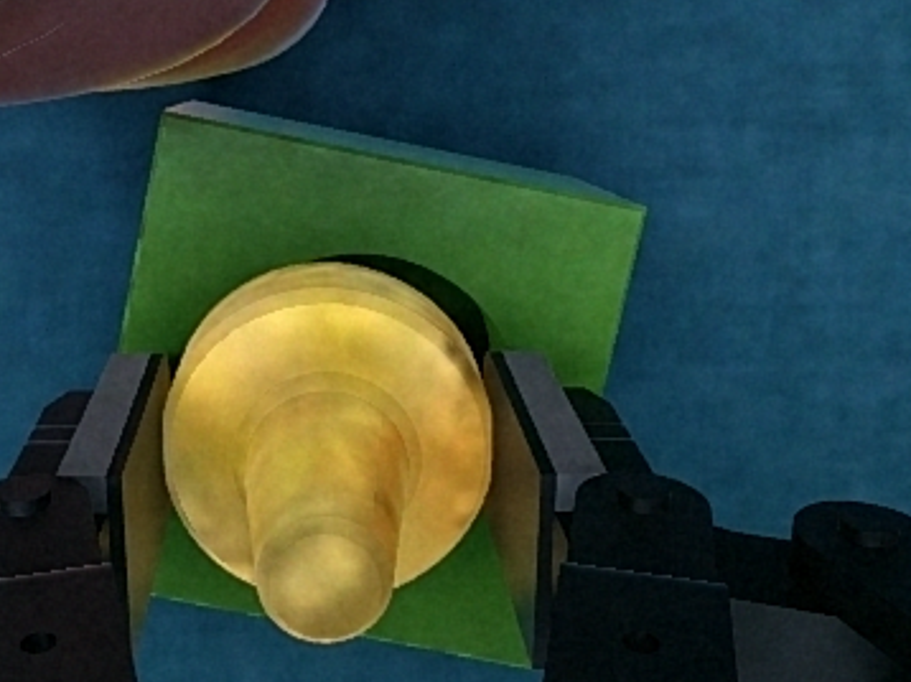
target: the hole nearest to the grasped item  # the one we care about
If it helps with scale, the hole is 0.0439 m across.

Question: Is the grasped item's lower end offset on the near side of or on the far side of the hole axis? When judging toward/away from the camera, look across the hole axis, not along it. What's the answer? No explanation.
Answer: Near side
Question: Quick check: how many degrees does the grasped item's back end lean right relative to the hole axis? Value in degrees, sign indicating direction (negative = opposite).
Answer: -1
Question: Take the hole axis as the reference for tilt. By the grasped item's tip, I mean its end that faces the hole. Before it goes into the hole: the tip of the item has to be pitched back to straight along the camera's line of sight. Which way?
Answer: Away from the lens
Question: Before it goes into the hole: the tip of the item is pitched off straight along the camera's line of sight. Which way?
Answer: Toward the lens
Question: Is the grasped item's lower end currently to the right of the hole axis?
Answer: No
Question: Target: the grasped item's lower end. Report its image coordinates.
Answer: [326, 411]
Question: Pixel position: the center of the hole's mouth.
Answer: [359, 413]
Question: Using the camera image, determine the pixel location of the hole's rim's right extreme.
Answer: [521, 395]
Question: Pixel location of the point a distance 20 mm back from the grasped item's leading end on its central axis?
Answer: [327, 469]
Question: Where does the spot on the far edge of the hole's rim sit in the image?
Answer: [376, 567]
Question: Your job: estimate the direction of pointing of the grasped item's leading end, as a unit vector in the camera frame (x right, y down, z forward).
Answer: [0.03, -0.19, 0.98]
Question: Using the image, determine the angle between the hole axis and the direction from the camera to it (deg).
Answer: 17
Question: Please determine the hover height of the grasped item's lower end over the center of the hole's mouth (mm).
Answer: 1
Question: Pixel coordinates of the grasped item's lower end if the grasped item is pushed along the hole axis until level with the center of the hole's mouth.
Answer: [326, 408]
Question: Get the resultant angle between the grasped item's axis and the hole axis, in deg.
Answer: 4
